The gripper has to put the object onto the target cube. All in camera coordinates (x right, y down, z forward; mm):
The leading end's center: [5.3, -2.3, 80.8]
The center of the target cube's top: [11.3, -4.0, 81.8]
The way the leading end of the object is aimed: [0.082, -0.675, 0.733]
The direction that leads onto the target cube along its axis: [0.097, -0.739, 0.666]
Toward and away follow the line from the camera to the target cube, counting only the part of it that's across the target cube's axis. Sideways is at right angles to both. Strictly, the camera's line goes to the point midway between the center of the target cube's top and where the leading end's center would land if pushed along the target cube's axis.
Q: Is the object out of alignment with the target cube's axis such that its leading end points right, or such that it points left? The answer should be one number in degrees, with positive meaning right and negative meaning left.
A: -1
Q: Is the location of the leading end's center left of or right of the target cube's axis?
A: left
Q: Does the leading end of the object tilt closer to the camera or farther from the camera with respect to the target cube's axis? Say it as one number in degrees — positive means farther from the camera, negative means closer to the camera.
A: +5
